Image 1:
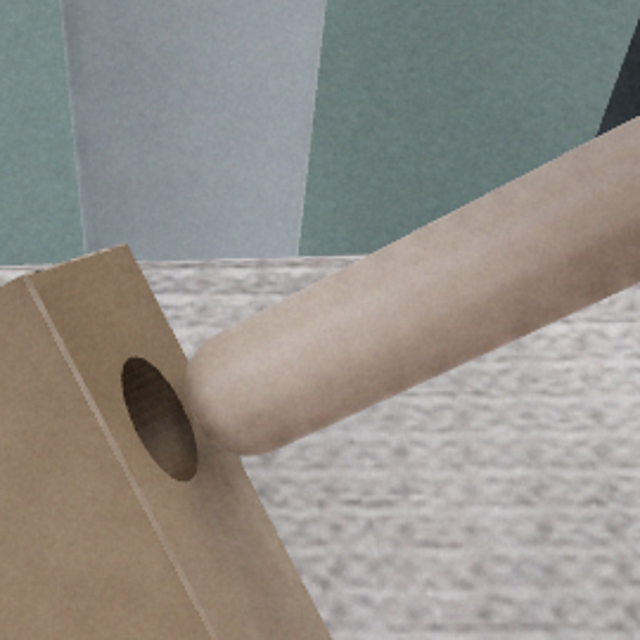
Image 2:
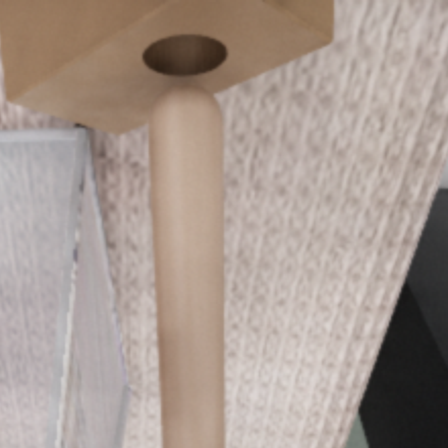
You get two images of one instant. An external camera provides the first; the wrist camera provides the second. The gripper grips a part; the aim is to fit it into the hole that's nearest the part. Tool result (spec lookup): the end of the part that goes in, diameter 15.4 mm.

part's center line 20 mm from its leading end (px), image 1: (353, 339)
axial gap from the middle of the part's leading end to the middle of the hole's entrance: 4.8 mm
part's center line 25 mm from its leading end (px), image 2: (188, 233)
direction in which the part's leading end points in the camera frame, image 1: [-0.81, 0.41, 0.43]
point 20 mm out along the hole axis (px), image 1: (307, 348)
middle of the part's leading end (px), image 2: (184, 91)
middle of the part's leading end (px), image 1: (204, 412)
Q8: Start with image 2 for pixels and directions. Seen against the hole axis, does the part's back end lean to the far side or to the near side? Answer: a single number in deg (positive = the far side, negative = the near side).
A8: -1.1
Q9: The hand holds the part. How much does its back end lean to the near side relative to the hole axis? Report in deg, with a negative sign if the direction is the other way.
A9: 1.1
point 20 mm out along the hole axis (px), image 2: (188, 177)
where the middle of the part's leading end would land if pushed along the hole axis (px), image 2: (183, 62)
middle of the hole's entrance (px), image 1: (160, 418)
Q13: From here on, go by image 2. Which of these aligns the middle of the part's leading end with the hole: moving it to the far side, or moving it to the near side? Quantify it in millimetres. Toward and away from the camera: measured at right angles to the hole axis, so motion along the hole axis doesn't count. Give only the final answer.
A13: 2.1 mm to the near side
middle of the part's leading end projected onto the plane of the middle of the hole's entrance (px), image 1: (170, 428)
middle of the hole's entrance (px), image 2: (185, 56)
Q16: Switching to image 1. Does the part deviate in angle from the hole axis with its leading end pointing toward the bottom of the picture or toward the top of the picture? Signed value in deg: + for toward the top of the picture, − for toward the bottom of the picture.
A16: -0.5
